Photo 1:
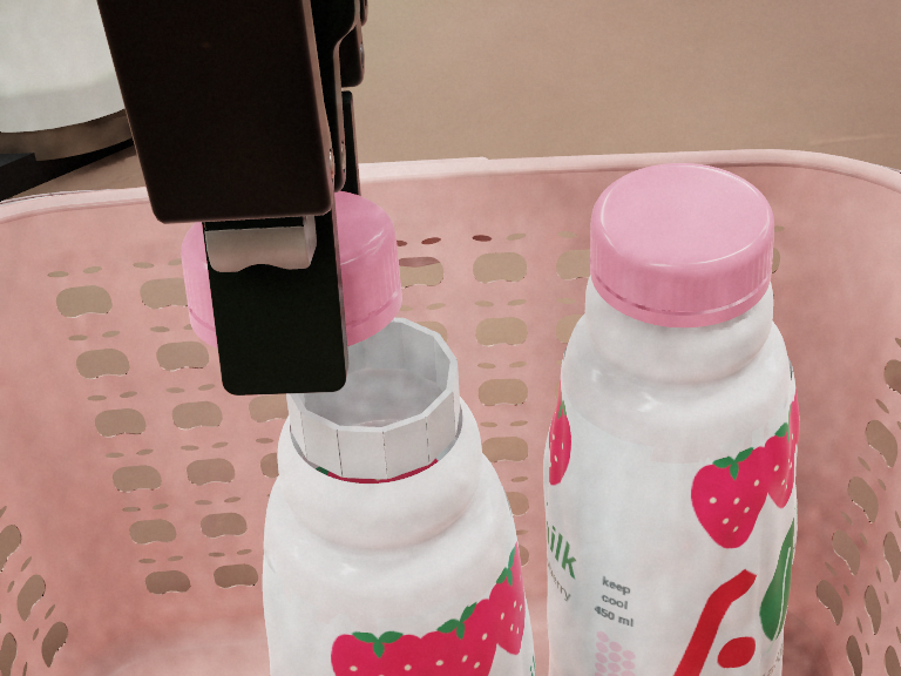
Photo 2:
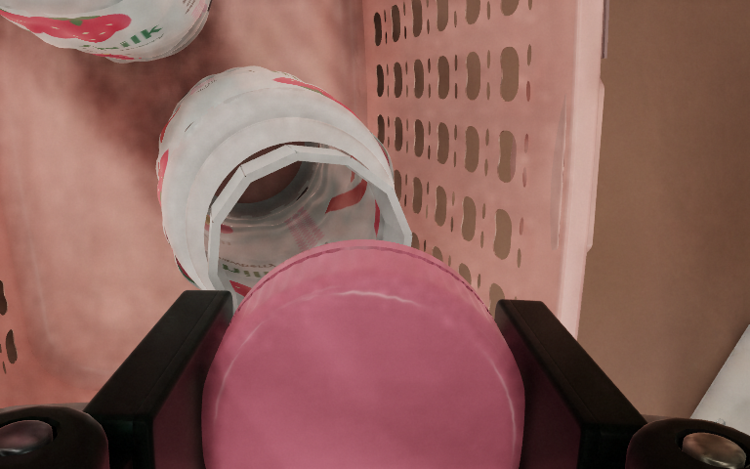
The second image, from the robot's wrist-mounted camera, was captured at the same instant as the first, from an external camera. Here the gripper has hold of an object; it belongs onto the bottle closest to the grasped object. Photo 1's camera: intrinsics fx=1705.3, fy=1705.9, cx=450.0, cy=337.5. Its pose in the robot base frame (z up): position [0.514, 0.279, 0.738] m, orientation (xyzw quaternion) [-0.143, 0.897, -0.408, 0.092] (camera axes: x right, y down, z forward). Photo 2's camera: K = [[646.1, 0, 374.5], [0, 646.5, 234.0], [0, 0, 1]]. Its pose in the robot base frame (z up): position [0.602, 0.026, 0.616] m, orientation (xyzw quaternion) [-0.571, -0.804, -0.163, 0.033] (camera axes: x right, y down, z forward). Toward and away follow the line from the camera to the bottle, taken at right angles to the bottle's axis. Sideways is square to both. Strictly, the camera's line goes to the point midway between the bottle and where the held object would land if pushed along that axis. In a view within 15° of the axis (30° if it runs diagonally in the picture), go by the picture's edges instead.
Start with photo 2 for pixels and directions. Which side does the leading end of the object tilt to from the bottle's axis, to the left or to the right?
right
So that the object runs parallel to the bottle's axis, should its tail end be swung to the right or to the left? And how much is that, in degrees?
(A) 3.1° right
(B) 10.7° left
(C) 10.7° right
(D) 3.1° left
C
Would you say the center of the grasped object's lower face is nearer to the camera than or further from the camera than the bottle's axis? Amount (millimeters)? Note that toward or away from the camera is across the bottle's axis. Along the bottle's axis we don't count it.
12.8 mm further
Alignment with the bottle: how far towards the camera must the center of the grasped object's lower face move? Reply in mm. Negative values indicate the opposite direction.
12.8
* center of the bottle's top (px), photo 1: (371, 371)
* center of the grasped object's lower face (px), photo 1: (296, 305)
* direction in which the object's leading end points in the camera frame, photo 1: [0.06, 0.87, 0.48]
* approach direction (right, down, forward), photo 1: [0.05, 0.76, 0.65]
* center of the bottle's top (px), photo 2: (314, 255)
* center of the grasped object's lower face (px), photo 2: (362, 376)
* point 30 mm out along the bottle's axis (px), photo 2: (350, 318)
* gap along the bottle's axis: 20.7 mm
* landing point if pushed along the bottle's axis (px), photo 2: (336, 324)
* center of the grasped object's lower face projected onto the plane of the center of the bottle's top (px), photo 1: (307, 386)
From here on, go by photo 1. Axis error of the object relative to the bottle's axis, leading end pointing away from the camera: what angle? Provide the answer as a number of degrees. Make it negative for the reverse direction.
-11.6
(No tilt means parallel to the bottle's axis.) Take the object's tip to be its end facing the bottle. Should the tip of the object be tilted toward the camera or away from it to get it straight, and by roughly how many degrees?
Away from the camera, 11.6°
